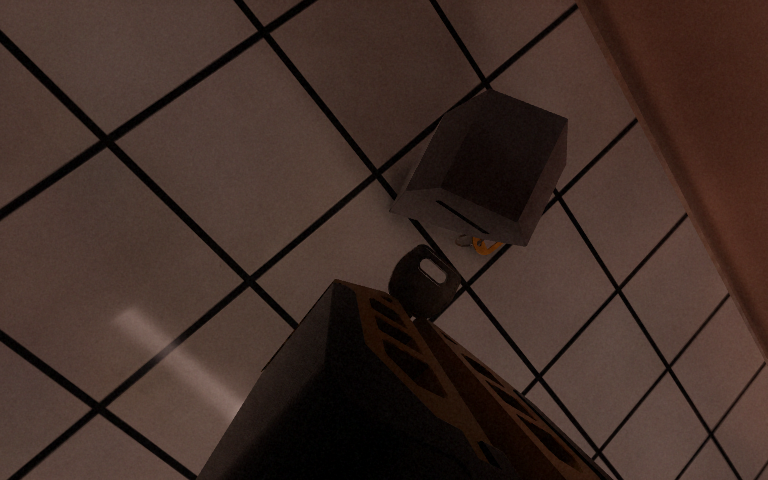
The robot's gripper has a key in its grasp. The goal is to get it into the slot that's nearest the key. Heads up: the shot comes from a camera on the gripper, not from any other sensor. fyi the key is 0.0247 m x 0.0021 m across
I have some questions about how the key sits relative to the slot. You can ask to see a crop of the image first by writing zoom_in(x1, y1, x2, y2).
zoom_in(360, 150, 560, 350)
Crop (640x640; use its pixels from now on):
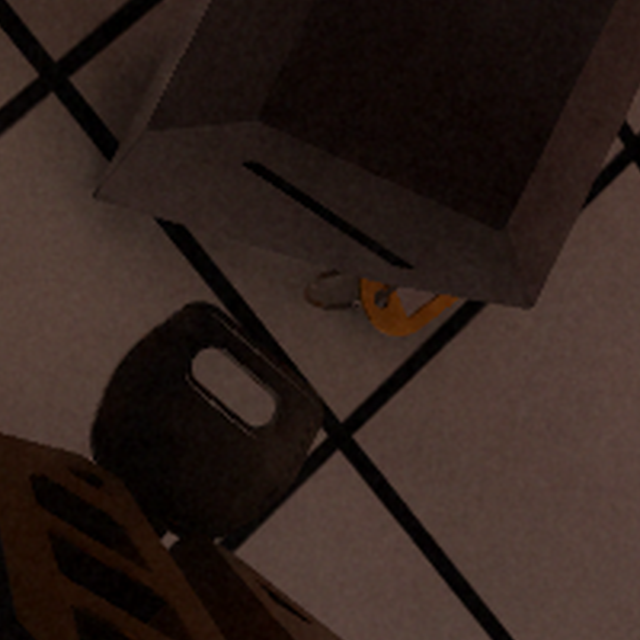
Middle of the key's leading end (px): (265, 349)
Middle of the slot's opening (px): (331, 217)
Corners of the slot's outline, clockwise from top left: (237, 161), (257, 161), (418, 270), (395, 266)
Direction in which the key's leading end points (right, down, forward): [0.64, -0.76, 0.06]
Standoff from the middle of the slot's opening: 17 mm
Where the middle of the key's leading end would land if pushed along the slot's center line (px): (331, 216)

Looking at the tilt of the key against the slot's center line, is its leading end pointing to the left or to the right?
Right

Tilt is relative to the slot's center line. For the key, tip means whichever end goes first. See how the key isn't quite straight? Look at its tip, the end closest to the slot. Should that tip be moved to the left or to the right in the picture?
Left

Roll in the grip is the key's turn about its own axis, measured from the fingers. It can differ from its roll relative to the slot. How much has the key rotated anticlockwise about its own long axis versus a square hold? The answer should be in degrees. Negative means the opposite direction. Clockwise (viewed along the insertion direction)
9

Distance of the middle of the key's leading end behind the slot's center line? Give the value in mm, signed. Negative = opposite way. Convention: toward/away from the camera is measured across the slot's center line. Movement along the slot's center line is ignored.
0

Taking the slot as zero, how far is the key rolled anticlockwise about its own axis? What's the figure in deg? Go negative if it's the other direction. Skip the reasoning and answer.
17

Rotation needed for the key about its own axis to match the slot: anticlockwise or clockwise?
Clockwise

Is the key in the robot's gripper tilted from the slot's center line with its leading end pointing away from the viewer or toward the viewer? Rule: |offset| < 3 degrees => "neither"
Away

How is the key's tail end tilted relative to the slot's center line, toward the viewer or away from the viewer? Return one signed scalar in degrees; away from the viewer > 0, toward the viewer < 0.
-4
